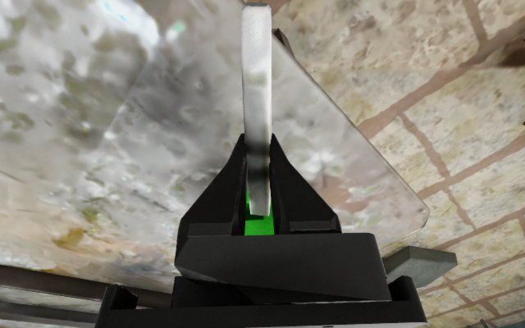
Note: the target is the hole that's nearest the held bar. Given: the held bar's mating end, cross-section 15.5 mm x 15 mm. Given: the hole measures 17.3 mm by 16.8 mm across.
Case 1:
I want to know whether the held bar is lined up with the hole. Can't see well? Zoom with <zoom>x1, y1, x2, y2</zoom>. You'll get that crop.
<zoom>210, 150, 310, 250</zoom>
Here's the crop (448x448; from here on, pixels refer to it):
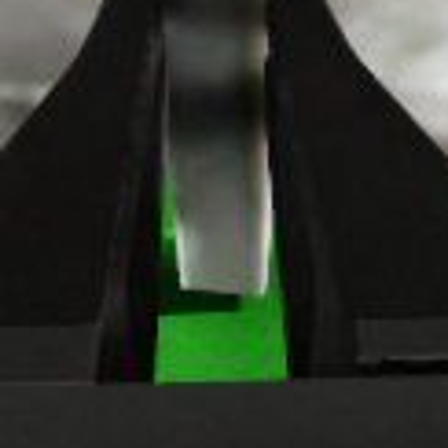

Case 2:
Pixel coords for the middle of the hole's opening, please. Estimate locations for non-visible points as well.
(195,269)

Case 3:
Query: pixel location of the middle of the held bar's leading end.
(227,256)

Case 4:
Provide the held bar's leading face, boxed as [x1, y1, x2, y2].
[179, 215, 272, 299]

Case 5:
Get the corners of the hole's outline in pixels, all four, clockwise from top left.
(148,230), (239,225), (244,311), (149,316)

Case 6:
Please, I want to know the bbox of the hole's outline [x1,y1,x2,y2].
[148, 225, 244, 316]

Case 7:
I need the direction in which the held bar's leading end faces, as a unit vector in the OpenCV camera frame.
[0.01, 0.62, 0.79]

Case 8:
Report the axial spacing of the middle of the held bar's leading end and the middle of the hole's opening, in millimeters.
4.7 mm

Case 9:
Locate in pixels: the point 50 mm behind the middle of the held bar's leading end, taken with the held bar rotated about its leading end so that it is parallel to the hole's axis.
(222,90)

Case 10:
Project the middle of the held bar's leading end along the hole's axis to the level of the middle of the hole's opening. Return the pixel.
(227,269)

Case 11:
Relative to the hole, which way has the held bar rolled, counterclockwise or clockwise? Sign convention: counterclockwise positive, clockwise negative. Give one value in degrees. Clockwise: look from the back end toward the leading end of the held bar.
-9
